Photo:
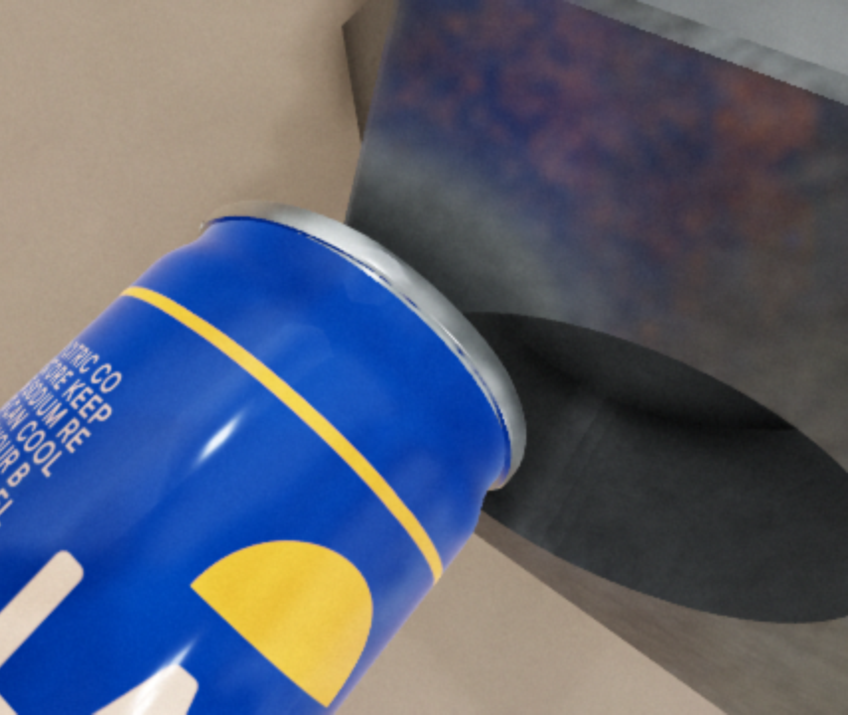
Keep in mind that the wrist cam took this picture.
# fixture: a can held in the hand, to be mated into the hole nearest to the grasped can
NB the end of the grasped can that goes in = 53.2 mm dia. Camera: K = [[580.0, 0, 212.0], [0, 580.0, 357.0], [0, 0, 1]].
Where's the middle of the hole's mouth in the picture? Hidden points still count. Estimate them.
(568, 471)
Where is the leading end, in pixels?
(351, 340)
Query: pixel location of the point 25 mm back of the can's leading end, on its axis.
(232, 472)
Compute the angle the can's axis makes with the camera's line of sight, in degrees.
68
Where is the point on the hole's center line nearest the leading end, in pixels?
(560, 485)
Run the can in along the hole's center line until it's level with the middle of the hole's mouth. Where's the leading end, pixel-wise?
(360, 329)
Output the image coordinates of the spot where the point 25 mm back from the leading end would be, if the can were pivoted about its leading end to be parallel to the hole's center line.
(240, 476)
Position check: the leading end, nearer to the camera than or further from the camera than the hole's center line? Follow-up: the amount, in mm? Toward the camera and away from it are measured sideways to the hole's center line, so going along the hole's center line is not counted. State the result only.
4 mm nearer
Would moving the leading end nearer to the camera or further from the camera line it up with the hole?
Further
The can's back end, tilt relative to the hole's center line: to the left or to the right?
Left
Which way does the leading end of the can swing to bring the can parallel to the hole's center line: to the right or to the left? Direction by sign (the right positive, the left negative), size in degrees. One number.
-4
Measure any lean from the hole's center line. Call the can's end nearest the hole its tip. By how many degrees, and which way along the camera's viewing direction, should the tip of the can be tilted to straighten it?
5° away from the camera
